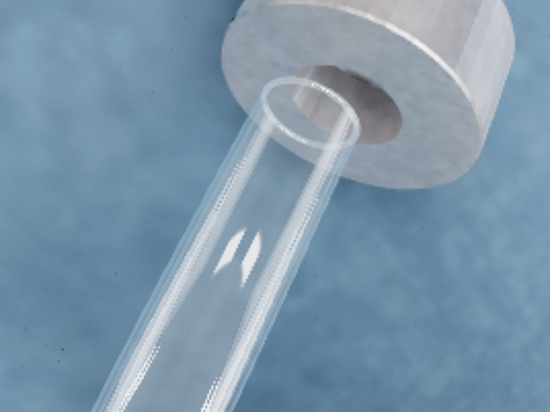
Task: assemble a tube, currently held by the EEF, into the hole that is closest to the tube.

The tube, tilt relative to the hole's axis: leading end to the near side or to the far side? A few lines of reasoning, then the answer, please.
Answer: Leading end at (310, 112)
50 mm back along its center line: (194, 345)
If it were straight, that would be at (191, 345)
The difference has a component of 1.8 px to the near side
At about 1.3 px/mm, that's 1.8 / 1.3 = 1.4 mm
Its tail end leans asin(1.4 / 50) = 2° that way, so its leading end points to the far side
Final answer: far side
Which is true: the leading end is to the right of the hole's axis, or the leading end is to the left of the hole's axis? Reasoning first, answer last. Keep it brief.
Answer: Leading end at (310, 112), hole at (345, 106)
Gap along the axis ≈ 5.0 mm
Pushed straight in, it lands at (321, 92)
Its miss has a component of 28.2 px left
Scale that way ≈ 5.19 px/mm
Offset = 28.2 / 5.19 = 5.4 mm
Final answer: left
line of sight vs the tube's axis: 57 degrees
